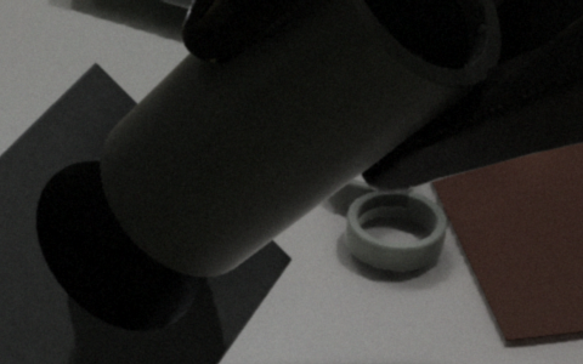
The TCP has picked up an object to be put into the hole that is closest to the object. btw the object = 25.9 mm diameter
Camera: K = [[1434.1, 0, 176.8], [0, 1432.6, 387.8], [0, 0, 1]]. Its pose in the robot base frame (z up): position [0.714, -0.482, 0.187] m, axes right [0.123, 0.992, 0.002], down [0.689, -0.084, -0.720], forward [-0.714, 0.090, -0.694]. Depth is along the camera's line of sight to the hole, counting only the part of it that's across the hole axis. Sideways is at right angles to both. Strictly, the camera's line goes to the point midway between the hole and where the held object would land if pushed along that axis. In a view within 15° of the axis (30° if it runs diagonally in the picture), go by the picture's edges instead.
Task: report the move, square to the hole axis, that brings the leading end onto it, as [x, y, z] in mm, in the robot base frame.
[1.9, -1.7, 0.3]
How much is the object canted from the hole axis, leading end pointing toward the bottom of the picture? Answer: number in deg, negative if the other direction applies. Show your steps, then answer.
Leading end at (178, 195)
30 mm back along its center line: (310, 81)
If it were straight, that would be at (308, 79)
The difference has a component of 2.7 px toward the bottom of the picture
At about 8.03 px/mm, that's 2.7 / 8.03 = 0.3 mm
Its tail end leans asin(0.3 / 30) = 1° that way, so its leading end points toward the top of the picture
Answer: -1
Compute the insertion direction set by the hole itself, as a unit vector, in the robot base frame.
[-0.34, -0.50, -0.79]
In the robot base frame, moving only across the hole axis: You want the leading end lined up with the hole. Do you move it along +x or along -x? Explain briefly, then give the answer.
Move toward the bottom of the picture ≈ -0.2 mm, along [0.52, 0.60, -0.61]
Move to the far side ≈ -2.5 mm, along [-0.78, 0.62, -0.06]
x: -0.2 × 0.52 + -2.5 × -0.78 = 1.8 mm
Answer: +x
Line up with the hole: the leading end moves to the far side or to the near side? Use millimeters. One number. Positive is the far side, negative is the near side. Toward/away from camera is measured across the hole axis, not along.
-2.5
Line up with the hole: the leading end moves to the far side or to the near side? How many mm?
near side, 2.5 mm
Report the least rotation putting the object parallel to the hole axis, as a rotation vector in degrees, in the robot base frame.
[1, 0, 0]
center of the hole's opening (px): (120, 244)
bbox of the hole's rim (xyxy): [36, 161, 199, 331]
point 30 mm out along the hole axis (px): (238, 140)
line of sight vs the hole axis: 43 deg
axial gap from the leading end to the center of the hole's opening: 13.0 mm
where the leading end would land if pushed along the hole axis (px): (130, 237)
